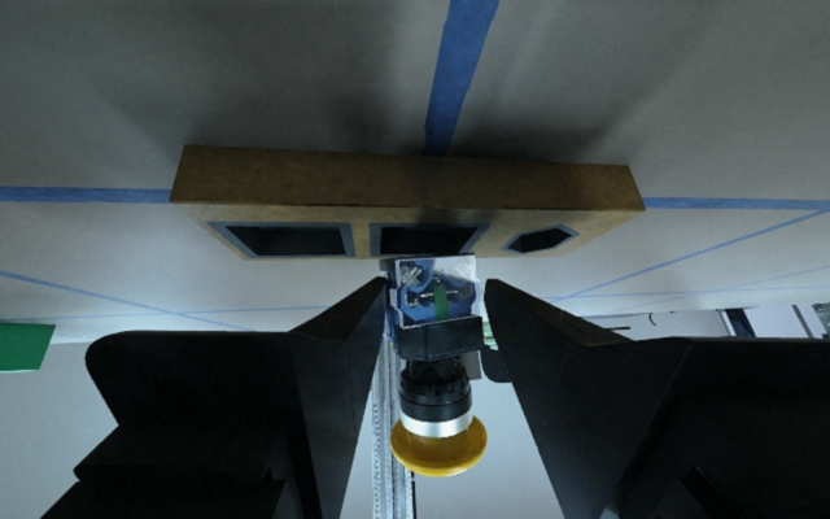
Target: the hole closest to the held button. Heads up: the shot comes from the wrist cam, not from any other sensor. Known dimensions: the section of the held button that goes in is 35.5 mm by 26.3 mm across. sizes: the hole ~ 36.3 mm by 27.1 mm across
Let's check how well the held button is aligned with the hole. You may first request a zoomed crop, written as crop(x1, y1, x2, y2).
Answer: crop(190, 59, 650, 519)
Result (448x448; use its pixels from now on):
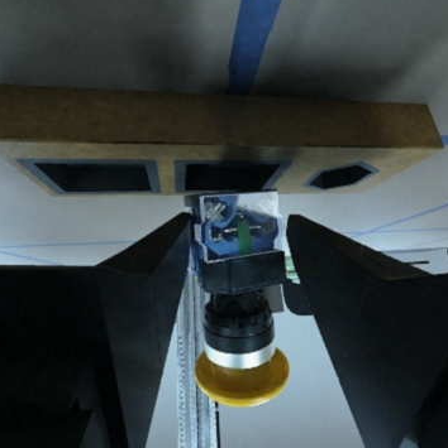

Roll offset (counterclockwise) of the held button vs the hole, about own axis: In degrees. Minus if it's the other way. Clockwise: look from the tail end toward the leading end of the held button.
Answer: -11.5

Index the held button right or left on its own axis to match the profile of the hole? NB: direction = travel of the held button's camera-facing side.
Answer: Left

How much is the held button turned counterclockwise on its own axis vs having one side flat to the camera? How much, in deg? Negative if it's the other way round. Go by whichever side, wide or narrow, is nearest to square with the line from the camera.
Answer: -23.0

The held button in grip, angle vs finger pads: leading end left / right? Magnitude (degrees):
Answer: Left, 5.2°

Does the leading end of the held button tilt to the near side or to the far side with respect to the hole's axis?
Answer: Near side

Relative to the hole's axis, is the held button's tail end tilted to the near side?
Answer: No

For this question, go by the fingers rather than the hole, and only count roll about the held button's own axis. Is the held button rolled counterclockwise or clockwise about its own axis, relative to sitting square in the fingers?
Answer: Clockwise

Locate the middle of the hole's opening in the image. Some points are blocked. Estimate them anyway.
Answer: (228, 178)

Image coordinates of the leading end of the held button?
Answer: (228, 192)

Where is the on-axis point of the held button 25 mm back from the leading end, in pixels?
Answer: (232, 252)

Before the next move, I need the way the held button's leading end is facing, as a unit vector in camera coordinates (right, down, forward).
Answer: [-0.07, -1.00, 0.01]

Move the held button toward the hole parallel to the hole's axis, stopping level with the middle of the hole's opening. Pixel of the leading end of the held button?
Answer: (227, 179)
